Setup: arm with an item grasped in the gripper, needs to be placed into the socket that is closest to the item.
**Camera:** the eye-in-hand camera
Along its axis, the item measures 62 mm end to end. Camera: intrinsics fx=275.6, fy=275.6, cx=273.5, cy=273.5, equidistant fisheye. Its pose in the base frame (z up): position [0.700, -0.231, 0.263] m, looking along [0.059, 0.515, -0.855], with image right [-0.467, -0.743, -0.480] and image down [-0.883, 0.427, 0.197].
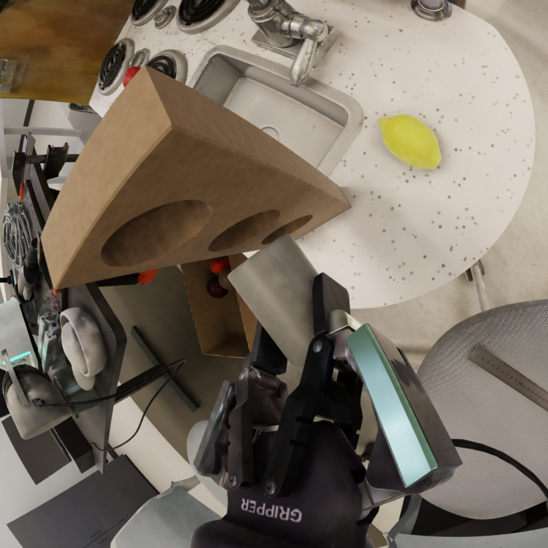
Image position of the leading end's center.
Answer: (257, 254)
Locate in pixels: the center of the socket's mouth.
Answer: (244, 231)
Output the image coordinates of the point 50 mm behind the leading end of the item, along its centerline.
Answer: (309, 326)
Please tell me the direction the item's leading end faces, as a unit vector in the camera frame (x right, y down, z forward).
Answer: [-0.58, -0.81, -0.01]
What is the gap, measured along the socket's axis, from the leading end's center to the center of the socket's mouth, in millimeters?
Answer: 13.6 mm
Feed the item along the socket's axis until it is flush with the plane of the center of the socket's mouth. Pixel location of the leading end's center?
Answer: (246, 233)
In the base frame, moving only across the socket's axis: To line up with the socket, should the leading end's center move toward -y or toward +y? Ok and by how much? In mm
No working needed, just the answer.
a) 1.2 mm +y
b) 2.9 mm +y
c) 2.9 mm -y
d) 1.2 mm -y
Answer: c
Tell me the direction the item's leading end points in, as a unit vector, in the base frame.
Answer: [0.99, 0.08, 0.12]
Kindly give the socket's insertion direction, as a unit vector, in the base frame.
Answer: [1.00, 0.00, 0.00]
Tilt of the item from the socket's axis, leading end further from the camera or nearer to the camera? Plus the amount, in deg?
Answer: nearer, 4°
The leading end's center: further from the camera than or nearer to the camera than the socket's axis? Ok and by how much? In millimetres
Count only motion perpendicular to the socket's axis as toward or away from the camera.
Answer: Can't tell exactly from this view: probably between 2.0 mm nearer and 8.0 mm further. I'd look again from closer, or from another side.
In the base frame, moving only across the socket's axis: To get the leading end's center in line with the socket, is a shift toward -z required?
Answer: no
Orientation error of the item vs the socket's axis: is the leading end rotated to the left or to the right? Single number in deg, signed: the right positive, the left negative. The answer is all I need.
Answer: -8
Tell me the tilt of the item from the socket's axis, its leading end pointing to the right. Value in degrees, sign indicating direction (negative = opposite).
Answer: -8
